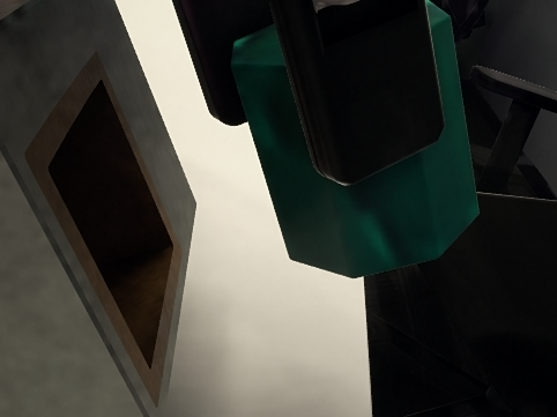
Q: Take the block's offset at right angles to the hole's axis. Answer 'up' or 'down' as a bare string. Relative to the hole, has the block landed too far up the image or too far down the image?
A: up

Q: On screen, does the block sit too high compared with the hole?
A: Yes

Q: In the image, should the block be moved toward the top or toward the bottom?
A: Bottom
